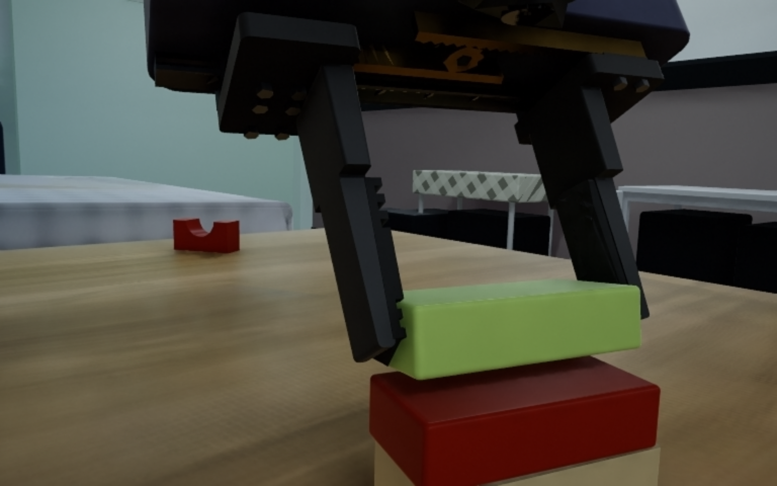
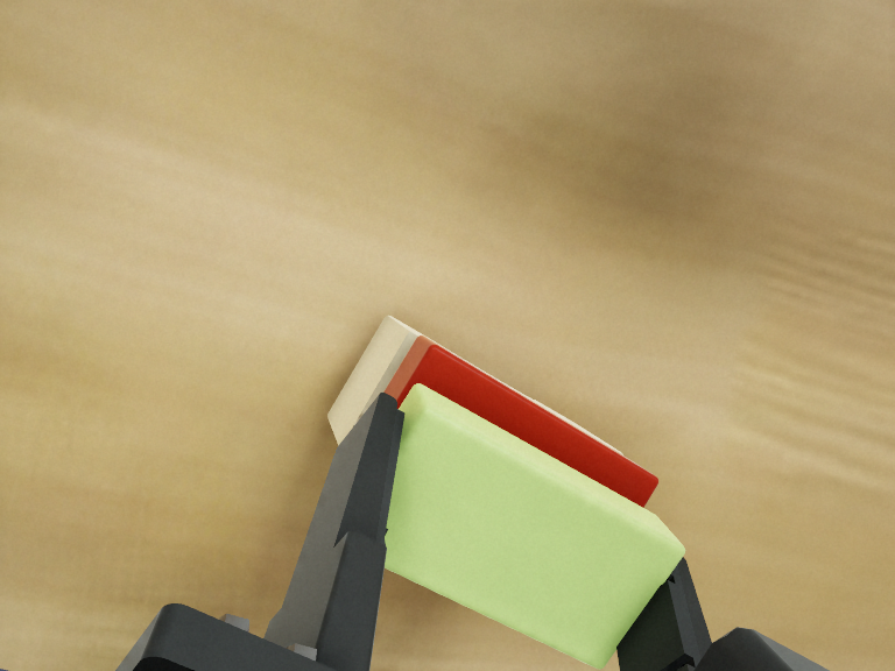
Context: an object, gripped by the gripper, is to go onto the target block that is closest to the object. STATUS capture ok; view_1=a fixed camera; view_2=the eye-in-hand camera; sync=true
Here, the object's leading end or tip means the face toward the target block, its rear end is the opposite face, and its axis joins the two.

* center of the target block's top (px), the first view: (513, 379)
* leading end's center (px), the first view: (501, 352)
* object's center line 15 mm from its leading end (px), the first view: (499, 289)
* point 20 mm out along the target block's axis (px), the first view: (518, 293)
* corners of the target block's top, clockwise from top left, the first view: (366, 373), (574, 346), (665, 385), (425, 427)
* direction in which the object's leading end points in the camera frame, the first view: [0.03, 1.00, 0.02]
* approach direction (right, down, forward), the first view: [-0.02, 0.99, 0.14]
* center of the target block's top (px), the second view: (516, 477)
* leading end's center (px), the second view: (501, 511)
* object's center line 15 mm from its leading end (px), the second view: (521, 549)
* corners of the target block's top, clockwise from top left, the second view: (433, 341), (664, 479), (591, 600), (352, 474)
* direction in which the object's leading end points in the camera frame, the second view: [-0.17, -0.25, 0.95]
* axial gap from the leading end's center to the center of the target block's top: 4.2 mm
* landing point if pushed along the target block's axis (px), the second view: (495, 504)
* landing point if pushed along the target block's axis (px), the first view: (500, 369)
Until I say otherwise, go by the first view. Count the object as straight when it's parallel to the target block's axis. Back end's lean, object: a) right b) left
b
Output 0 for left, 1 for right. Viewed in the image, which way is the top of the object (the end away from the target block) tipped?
0
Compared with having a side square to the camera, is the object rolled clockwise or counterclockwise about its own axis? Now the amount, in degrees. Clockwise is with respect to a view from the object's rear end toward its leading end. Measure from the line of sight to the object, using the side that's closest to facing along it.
counterclockwise, 34°
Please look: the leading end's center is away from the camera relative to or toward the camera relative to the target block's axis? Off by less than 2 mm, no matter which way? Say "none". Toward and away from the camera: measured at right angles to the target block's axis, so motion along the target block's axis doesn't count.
away
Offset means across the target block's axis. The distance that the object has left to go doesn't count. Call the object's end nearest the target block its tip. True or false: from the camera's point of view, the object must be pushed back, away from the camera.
False
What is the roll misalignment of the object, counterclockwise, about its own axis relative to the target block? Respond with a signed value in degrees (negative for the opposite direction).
1
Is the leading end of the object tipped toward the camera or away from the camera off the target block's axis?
toward
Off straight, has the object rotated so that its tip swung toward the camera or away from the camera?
Toward the camera
